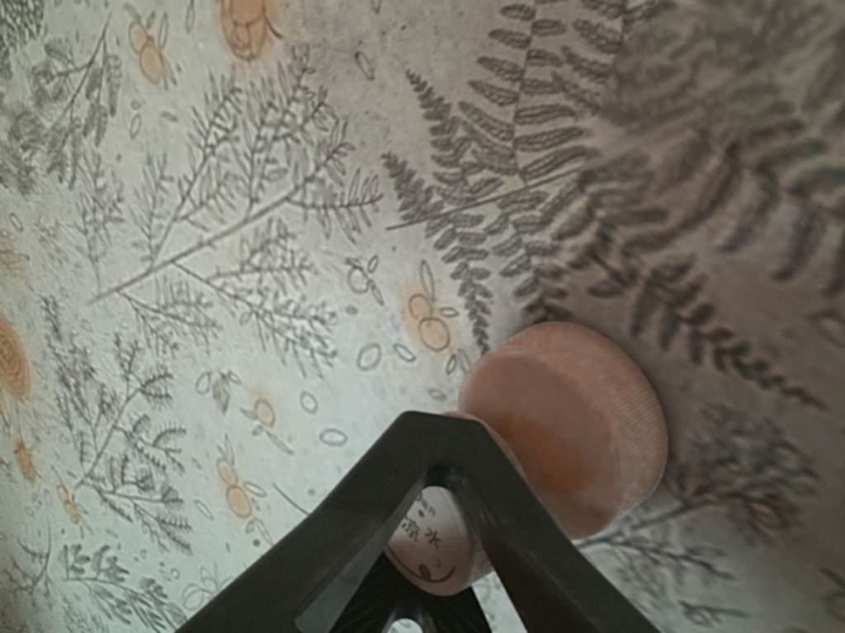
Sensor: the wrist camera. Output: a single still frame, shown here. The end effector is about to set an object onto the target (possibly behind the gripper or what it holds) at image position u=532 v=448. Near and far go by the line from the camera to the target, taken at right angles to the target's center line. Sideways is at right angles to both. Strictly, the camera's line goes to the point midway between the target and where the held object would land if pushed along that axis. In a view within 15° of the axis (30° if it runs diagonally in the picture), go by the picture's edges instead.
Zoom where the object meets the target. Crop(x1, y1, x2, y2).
crop(350, 253, 730, 633)
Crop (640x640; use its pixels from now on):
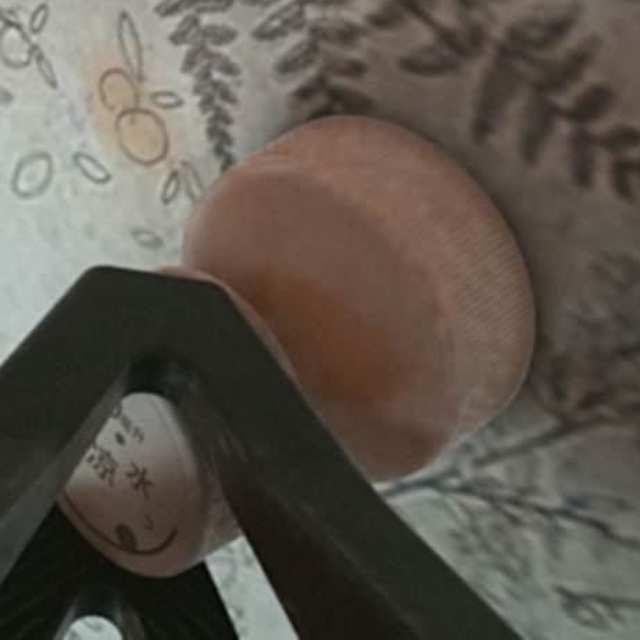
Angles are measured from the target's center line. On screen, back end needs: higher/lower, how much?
Lower, 3.3°
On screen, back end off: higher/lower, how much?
Higher, 3.3°
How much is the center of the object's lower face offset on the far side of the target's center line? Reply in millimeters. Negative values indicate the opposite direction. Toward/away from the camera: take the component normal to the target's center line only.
6.7
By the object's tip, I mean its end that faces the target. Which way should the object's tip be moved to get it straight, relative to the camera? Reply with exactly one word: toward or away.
away
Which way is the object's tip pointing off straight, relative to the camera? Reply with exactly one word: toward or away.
toward
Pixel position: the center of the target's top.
(306, 328)
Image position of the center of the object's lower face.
(209, 392)
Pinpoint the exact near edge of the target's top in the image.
(415, 255)
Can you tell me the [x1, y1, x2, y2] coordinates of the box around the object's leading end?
[117, 265, 312, 518]
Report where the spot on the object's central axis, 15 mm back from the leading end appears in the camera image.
(106, 451)
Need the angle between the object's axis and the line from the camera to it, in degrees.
53.4°
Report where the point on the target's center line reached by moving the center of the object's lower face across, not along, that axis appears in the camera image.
(243, 370)
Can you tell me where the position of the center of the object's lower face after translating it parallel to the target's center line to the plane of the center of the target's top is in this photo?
(271, 350)
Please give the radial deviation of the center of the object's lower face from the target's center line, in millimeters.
6.7 mm
